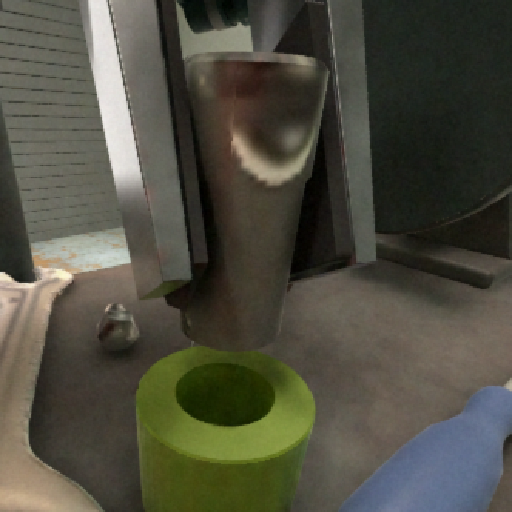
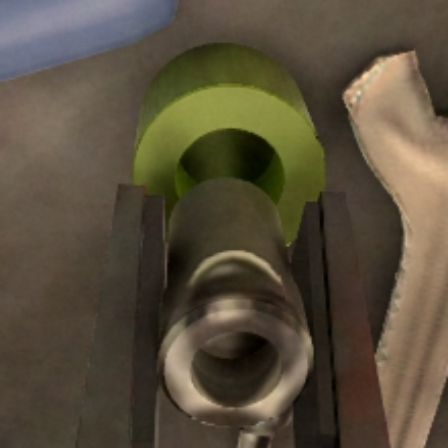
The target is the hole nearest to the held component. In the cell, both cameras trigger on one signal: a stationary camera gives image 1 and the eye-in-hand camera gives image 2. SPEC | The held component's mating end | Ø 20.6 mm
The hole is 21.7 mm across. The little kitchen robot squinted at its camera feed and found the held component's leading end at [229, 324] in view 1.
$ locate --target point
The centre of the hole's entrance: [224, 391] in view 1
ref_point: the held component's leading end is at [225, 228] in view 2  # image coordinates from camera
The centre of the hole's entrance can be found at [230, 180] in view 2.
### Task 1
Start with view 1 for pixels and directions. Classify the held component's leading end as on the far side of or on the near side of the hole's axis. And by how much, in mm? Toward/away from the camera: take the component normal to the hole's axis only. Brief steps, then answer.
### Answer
View 1: leading end at [229, 324], hole at [224, 391]
View 2: leading end at [225, 228], hole at [230, 180]
Let g be the gap along the axis, d the offset away from view 1's camera, and s the offset to the right in view 1
s ≈ -0.2 mm
In view 1 it looks 13.7 mm out along the axis: 0.78 g + 0.63 d = 13.7
In view 2 it looks -2.0 mm across the axis (right is positive): -0.57 d - 0.82 s = -2.0
Solving: g = 14.5 mm, d = 3.8 mm
So: 3.8 mm to the far side
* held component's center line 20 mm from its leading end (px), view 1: [238, 227]
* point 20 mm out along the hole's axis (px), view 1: [232, 308]
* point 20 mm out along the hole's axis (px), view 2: [235, 225]
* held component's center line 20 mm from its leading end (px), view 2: [230, 282]
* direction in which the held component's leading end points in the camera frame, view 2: [-0.11, -0.48, 0.87]
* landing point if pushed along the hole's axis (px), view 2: [222, 196]
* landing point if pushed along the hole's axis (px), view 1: [224, 380]

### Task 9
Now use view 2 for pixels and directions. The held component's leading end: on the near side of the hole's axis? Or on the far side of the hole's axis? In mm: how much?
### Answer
3.3 mm to the far side

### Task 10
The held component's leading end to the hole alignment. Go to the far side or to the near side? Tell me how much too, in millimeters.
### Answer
3.3 mm to the near side
